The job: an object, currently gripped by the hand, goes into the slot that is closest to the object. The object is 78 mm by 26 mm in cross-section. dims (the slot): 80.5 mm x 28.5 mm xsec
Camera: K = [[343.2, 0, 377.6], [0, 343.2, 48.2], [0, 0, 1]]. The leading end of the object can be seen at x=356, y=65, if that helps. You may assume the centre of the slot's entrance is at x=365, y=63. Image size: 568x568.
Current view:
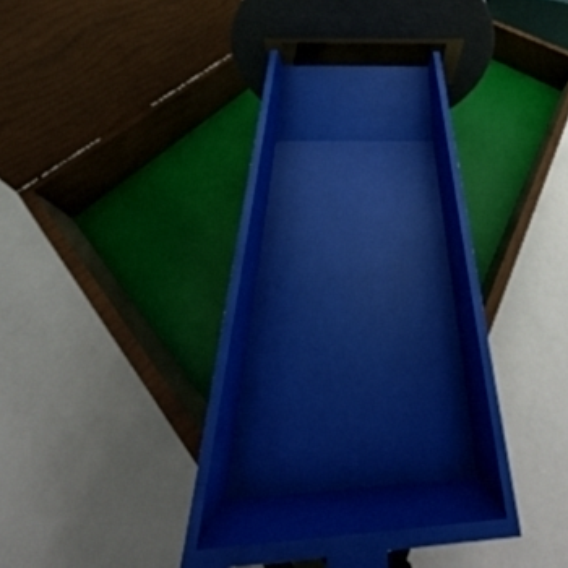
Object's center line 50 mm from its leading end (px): x=356, y=168
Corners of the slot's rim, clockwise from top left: x=282, y=42, x=446, y=43, x=437, y=81, x=290, y=82
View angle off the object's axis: 58°
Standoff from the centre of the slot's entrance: 7 mm
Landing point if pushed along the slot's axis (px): x=356, y=56
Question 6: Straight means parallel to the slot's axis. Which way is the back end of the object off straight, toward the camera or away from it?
Away from the camera, by 12°.
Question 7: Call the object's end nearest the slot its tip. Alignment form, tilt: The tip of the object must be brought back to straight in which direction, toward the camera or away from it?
The tip must be brought back 12° away from the camera.
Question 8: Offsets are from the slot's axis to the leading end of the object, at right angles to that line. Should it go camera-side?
No.
